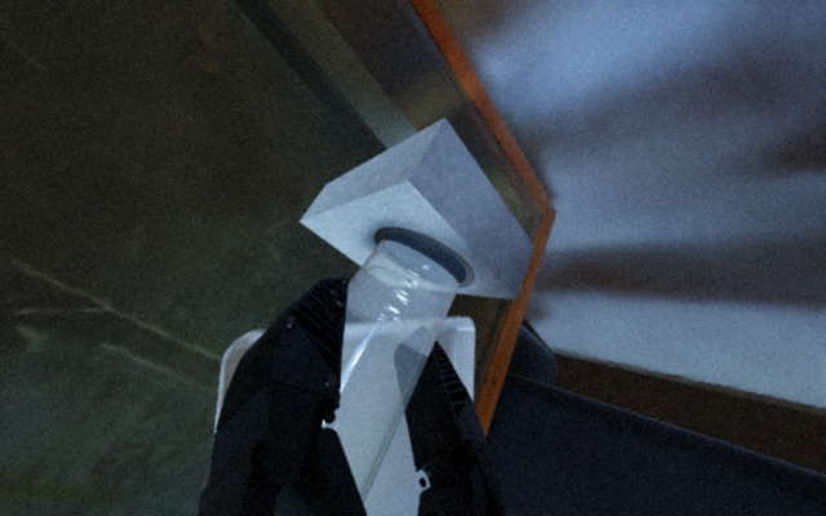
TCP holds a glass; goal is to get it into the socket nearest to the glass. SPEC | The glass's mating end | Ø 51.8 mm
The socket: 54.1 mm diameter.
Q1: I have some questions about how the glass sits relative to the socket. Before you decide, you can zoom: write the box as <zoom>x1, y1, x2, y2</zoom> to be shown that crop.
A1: <zoom>210, 136, 590, 516</zoom>
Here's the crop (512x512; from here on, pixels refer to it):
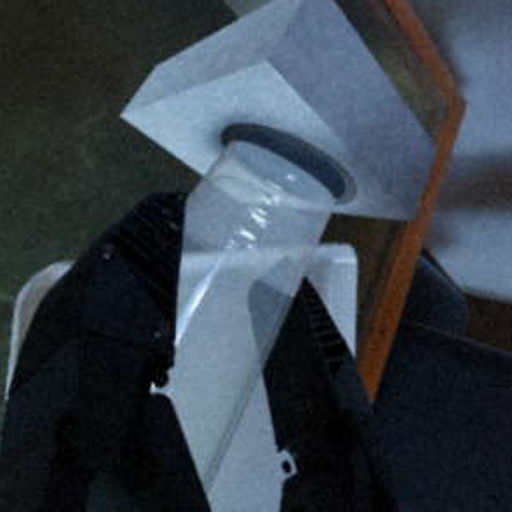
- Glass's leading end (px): (282, 172)
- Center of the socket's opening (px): (286, 168)
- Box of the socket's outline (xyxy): [230, 131, 345, 199]
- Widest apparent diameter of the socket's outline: 125 px
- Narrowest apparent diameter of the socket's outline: 47 px
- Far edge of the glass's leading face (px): (278, 182)
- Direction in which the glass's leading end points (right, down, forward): [0.50, -0.84, 0.22]
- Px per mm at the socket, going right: 2.3
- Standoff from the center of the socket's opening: 0.61 cm
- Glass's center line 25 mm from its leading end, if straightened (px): (255, 227)
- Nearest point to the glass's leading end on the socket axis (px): (280, 180)
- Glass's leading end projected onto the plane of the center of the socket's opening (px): (288, 160)
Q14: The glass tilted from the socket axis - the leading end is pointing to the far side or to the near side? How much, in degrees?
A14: 8.7° to the near side
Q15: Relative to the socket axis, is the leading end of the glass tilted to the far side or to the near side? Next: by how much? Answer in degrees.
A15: 8.7° to the near side
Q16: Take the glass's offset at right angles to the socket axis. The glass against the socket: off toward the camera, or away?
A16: toward the camera
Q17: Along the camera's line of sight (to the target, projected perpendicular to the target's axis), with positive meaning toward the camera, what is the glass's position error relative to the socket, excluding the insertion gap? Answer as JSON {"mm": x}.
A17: {"mm": 9.7}
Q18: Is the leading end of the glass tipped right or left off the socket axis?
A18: Right
